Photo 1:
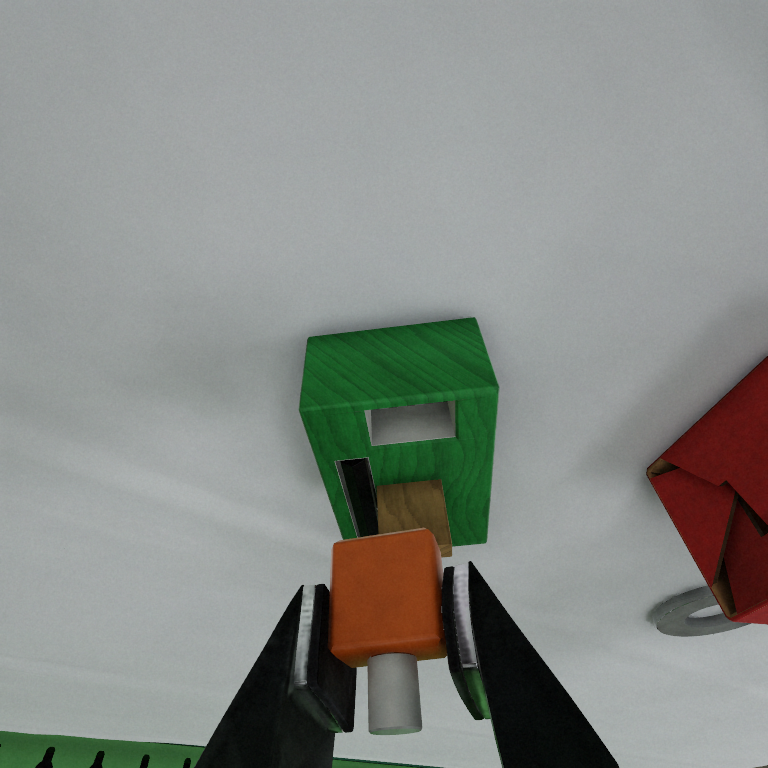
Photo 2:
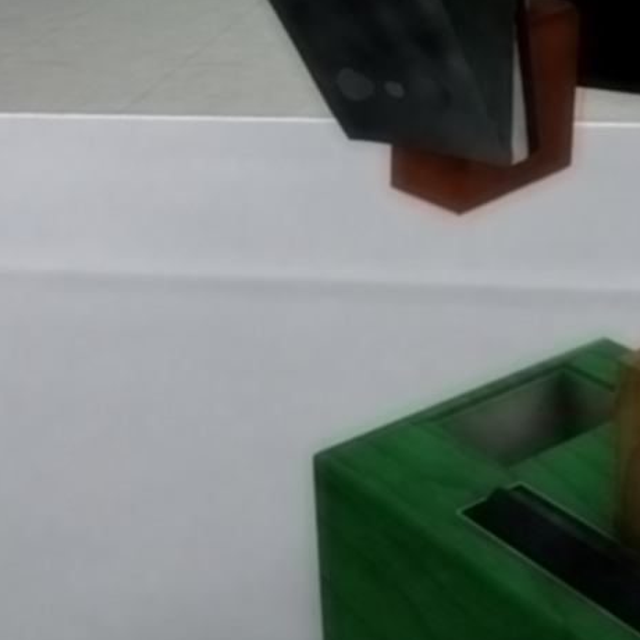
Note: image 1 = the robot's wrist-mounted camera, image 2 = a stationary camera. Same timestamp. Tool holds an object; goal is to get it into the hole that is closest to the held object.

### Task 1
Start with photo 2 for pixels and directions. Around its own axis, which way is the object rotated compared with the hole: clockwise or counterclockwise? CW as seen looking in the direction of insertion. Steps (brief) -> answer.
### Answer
Across its leading end, its midline runs from (445, 169) to (519, 198)
Matched to the hole, that would run from (449, 168) to (514, 199)
So it's rolled about 8° counterclockwise
Answer: counterclockwise

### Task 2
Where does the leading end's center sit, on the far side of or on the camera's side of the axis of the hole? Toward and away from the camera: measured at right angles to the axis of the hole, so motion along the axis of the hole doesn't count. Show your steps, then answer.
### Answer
Photo 2: leading end at (481, 183), hole at (537, 410)
Photo 1: leading end at (386, 542), hole at (411, 426)
Let g be the gap along the axis, d the offset away from photo 2's camera, and s the offset to the right in photo 2
s ≈ -7.4 mm
In photo 2 it looks 29.2 mm out along the axis: 0.88 g + 0.48 d + 0.01 s = 29.2
In photo 1 it looks 26.6 mm out along the axis: 0.74 g - 0.49 d + 0.45 s = 26.6
Solving: g = 36.5 mm, d = -5.9 mm
Answer: camera's side

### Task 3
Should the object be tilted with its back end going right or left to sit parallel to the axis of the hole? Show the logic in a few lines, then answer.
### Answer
Leading end at (481, 183)
10 mm back along its center line: (483, 112)
If it were straight, that would be at (480, 110)
The difference has a component of 3.7 px right
At about 7.75 px/mm, that's 3.7 / 7.75 = 0.5 mm
Its back end leans asin(0.5 / 10) = 3° that way, so its leading end points left
Answer: left

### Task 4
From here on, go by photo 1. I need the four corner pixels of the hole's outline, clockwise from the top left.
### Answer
(363, 411), (456, 401), (456, 439), (370, 448)

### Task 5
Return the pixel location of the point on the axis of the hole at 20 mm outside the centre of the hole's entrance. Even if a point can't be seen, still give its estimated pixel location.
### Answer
(418, 482)

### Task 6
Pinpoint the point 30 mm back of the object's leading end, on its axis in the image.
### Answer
(393, 693)

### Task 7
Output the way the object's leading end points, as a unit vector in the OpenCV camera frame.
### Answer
[-0.04, -0.74, 0.67]

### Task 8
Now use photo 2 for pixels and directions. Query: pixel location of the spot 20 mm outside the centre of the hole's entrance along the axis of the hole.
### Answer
(537, 281)

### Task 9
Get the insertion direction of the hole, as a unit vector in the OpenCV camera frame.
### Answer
[0.04, 0.96, 0.29]

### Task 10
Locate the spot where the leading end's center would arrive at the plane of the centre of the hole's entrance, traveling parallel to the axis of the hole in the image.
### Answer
(485, 430)

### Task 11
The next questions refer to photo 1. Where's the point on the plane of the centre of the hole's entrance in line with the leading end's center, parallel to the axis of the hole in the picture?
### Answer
(380, 428)
